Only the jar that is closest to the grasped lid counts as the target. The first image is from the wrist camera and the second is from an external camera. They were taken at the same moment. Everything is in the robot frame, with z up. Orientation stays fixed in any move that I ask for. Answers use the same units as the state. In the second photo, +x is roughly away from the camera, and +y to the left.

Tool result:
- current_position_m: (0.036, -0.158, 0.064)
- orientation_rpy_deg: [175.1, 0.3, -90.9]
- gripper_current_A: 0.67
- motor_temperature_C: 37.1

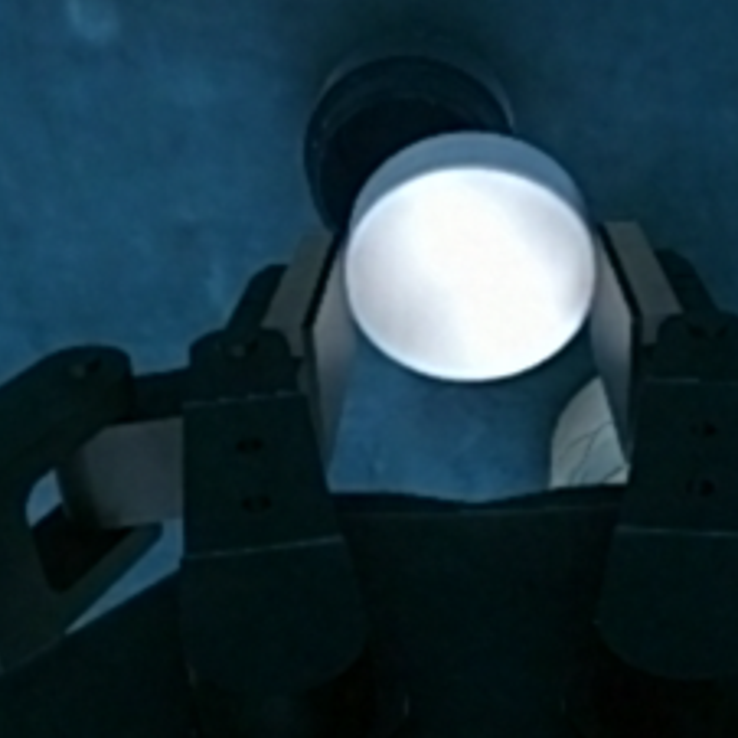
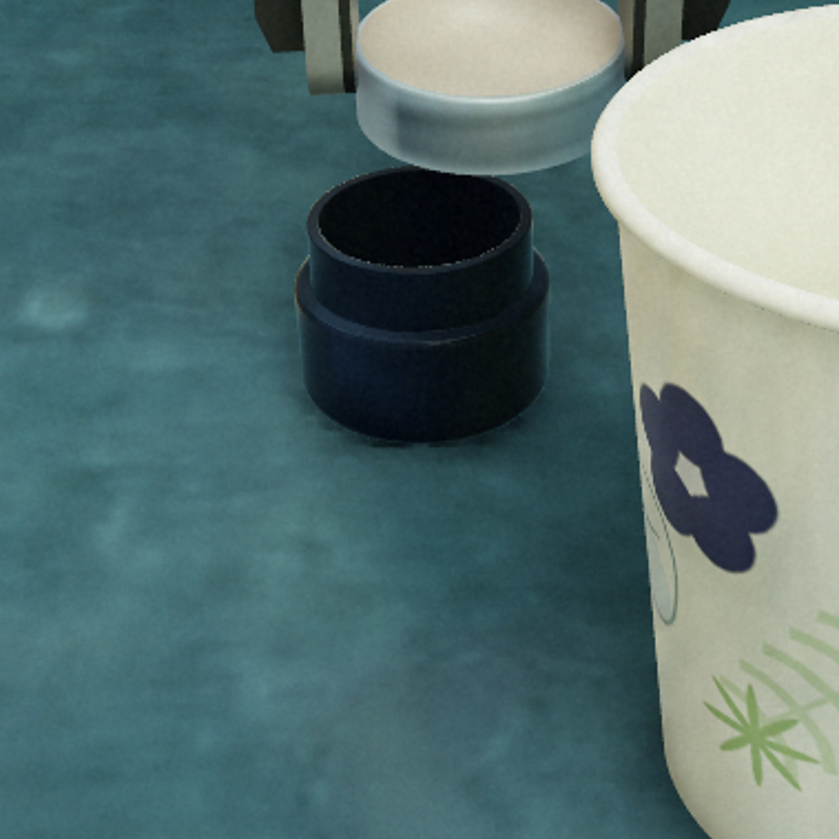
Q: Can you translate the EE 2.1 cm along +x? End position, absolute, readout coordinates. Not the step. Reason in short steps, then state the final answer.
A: Now at (0.036, -0.158, 0.064)
Move by (0.021, 0.000, 0.000)
x: 0.036 + 0.021 = 0.057
y: -0.158 + 0.000 = -0.158
z: 0.064 + 0.000 = 0.064
So: (0.057, -0.158, 0.064)
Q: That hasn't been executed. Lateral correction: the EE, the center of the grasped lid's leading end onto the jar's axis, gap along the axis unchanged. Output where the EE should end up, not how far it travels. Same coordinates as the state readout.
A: (0.039, -0.147, 0.064)
